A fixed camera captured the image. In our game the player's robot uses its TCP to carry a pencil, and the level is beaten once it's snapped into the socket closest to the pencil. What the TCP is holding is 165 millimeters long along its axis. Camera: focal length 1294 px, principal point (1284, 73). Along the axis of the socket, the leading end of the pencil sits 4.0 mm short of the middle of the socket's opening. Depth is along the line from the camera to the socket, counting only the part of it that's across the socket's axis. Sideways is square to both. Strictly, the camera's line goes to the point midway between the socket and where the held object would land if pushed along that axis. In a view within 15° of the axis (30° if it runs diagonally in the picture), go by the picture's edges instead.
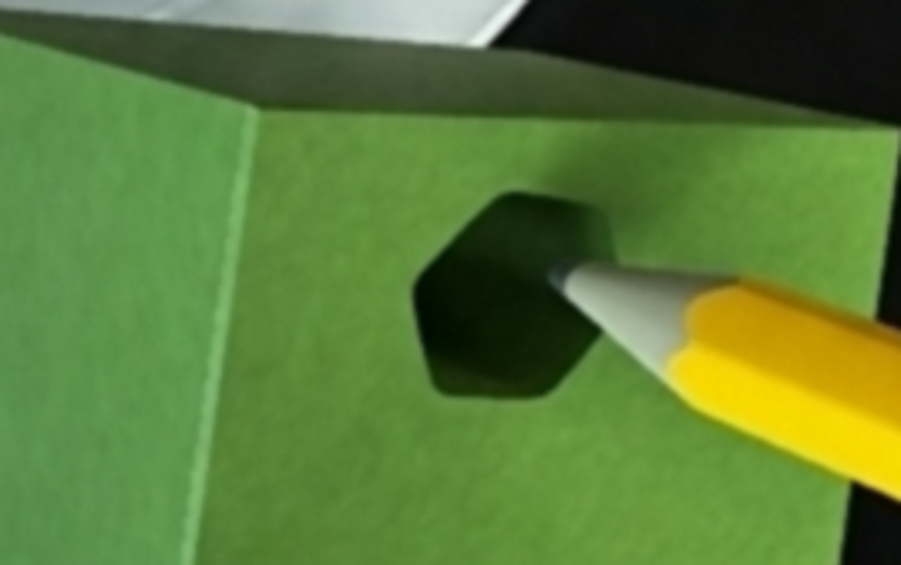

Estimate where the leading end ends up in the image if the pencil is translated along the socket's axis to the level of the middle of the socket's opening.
(516, 257)

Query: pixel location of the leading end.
(557, 271)

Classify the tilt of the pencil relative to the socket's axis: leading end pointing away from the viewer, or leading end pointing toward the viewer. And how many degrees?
toward, 4.9°

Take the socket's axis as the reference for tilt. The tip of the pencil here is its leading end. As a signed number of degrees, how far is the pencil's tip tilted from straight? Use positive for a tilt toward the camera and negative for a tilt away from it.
+4.9°

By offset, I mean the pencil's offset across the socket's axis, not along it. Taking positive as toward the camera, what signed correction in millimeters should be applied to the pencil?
-2 mm

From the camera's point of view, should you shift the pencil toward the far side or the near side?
The far side

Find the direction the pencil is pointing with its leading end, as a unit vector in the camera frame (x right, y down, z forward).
[-0.89, -0.21, 0.40]

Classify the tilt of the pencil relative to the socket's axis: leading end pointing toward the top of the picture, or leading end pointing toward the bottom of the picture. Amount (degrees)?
up, 2.7°

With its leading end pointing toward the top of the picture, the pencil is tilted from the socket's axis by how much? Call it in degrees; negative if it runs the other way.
2.7

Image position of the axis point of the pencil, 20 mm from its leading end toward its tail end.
(804, 372)

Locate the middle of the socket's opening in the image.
(525, 297)
